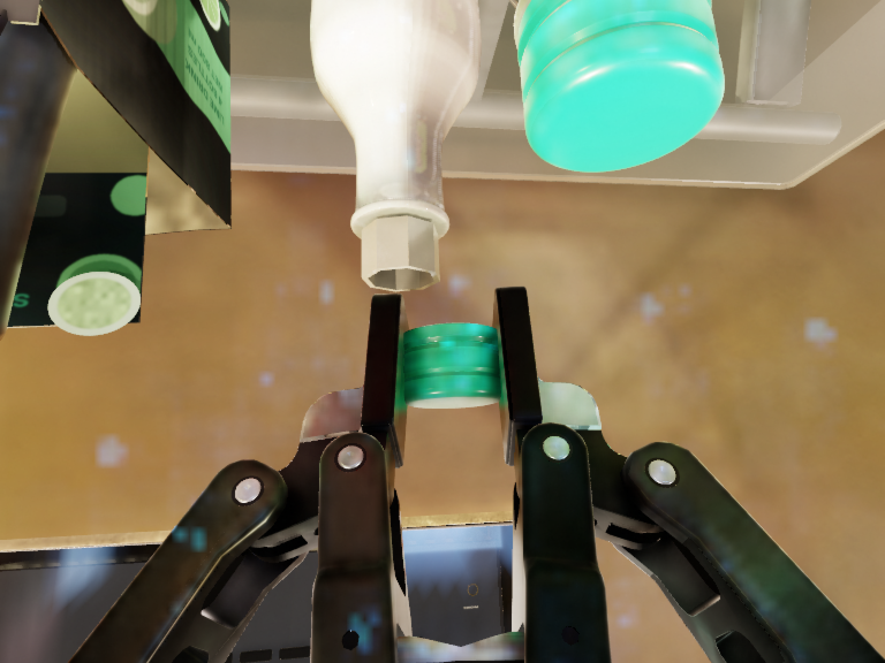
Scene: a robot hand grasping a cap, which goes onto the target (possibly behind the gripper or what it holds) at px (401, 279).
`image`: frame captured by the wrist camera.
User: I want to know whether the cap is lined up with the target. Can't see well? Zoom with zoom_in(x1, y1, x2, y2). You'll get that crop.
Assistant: zoom_in(320, 190, 600, 470)
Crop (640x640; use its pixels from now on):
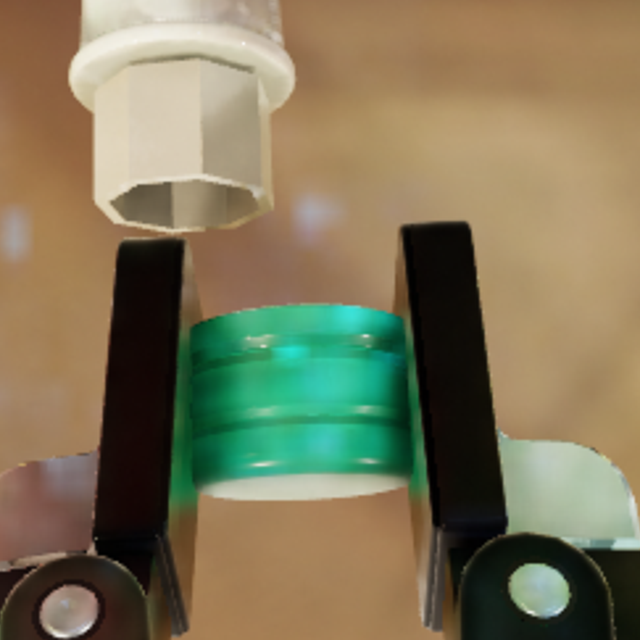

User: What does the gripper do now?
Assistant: Shift the cap 1.2 cm left and 0.2 cm away from the camera. Then slide it straight on.

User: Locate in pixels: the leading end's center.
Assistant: (297, 334)

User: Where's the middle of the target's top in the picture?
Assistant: (184, 205)

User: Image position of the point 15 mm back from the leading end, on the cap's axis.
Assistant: (303, 471)

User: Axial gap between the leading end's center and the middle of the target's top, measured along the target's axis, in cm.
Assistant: 1.6 cm

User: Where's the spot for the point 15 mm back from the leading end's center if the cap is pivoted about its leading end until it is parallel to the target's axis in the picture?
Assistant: (302, 472)

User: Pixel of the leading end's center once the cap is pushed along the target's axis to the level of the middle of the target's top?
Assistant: (291, 196)
